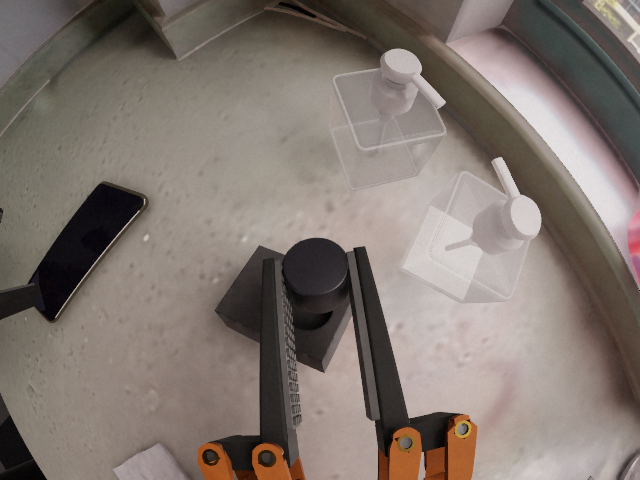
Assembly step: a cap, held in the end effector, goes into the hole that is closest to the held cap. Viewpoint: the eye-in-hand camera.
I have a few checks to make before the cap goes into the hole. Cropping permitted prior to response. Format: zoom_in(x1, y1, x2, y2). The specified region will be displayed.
zoom_in(260, 250, 420, 410)
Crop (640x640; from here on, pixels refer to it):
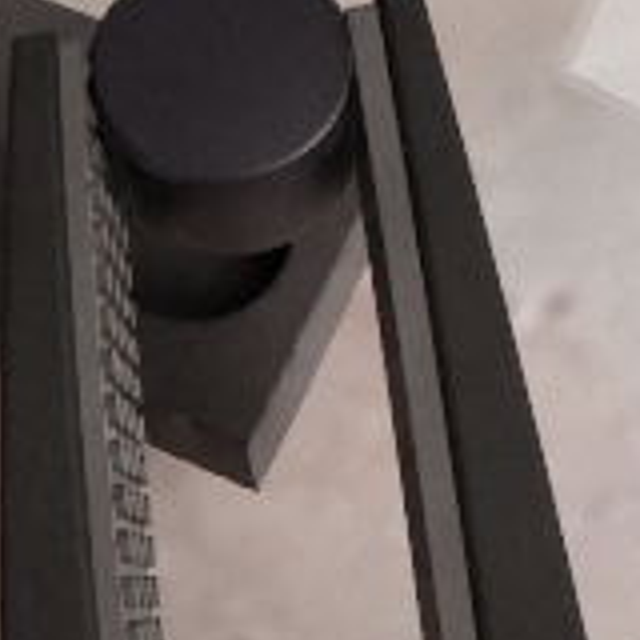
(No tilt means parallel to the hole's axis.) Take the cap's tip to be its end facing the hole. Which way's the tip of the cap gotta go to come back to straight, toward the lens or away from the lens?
Toward
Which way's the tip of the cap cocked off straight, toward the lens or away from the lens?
Away
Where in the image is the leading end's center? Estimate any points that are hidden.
(234, 142)
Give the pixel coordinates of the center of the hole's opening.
(193, 230)
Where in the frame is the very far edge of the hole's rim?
(178, 146)
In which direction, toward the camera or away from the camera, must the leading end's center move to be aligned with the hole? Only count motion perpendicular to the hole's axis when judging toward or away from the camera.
Away
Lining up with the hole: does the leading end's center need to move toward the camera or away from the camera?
Away
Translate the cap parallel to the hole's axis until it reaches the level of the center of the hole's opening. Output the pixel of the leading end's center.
(254, 276)
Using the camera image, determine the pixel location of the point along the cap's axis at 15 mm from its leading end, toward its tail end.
(224, 76)
